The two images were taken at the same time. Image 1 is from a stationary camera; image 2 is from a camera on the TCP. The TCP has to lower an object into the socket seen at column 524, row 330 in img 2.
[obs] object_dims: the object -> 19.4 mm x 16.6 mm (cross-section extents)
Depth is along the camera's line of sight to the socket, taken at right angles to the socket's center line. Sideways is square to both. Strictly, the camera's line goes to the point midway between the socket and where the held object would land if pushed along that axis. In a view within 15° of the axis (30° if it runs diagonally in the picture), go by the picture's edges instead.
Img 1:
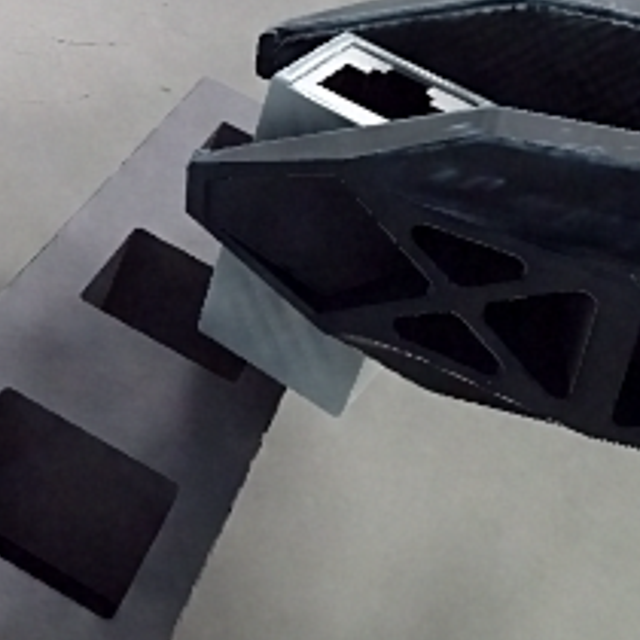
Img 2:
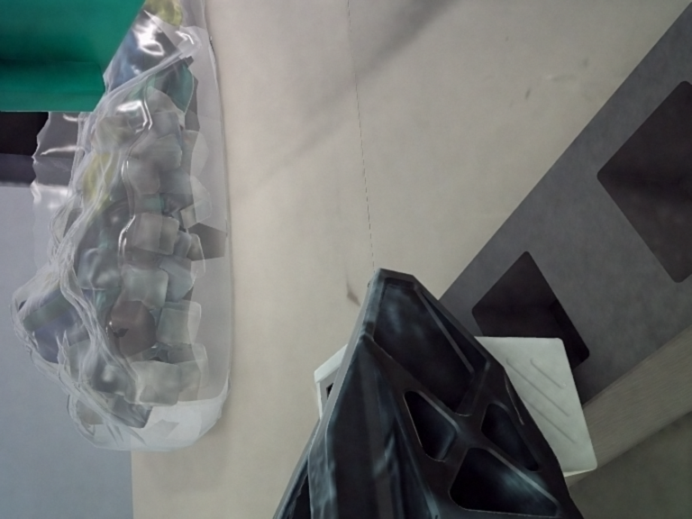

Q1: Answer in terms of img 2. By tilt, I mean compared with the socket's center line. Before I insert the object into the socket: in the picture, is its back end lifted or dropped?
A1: Lifted
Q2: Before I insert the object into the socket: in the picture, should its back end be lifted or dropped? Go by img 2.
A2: Dropped
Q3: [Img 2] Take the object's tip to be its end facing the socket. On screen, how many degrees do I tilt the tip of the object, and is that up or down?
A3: 5°, up
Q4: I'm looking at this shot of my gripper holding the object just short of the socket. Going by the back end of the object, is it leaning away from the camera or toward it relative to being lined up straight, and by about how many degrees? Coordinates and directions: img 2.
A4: Away from the camera, 6°
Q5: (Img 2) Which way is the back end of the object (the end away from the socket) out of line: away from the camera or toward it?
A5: Away from the camera
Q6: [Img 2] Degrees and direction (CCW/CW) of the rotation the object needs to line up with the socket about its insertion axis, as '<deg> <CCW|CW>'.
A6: 13 CCW
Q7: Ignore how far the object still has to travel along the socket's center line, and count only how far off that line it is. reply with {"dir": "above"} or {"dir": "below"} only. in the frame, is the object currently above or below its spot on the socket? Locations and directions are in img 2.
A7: {"dir": "below"}
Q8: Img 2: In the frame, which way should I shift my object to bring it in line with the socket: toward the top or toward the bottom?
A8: top
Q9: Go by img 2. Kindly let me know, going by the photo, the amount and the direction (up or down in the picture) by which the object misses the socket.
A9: Down, 13.6 mm
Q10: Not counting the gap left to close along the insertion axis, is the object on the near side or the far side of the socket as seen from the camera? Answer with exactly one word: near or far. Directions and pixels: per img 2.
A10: near
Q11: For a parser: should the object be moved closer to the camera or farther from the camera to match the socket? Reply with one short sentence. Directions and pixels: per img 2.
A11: It should be moved farther from the camera.
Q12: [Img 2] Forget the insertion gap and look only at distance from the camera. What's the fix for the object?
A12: Move it away from the camera.
